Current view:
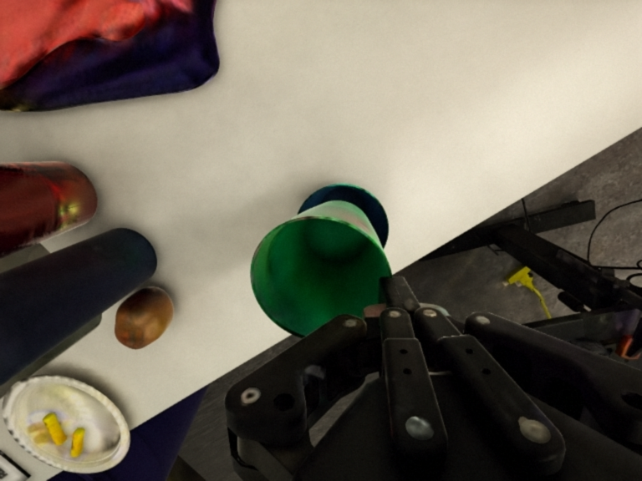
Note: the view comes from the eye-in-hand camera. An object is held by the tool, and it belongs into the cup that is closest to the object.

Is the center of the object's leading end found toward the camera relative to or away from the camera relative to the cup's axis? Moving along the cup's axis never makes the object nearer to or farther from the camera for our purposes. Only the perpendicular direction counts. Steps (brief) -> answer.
Leading end at (337, 232), cup at (341, 231)
Gap along the axis ≈ 20.9 mm
Pushed straight in, it lands at (338, 225)
Its miss has a component of 5.4 px toward the camera
Scale that way ≈ 1.14 px/mm
Offset = 5.4 / 1.14 = 4.7 mm
Answer: toward
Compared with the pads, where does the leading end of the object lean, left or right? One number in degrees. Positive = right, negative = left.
+8
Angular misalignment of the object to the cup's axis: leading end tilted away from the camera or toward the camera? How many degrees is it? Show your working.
Leading end at (337, 232)
50 mm back along its center line: (328, 261)
If it were straight, that would be at (336, 256)
The difference has a component of 5.6 px away from the camera
At about 1.47 px/mm, that's 5.6 / 1.47 = 3.8 mm
Its rear end leans asin(3.8 / 50) = 4° that way, so its leading end points toward the camera
Answer: 4° toward
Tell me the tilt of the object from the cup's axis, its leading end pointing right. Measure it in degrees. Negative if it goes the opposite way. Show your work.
Leading end at (337, 232)
50 mm back along its center line: (328, 261)
If it were straight, that would be at (336, 256)
The difference has a component of 7.3 px left
At about 1.59 px/mm, that's 7.3 / 1.59 = 4.6 mm
Its rear end leans asin(4.6 / 50) = 5° that way, so its leading end points right
Answer: +5
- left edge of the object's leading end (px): (304, 230)
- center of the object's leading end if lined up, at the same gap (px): (341, 238)
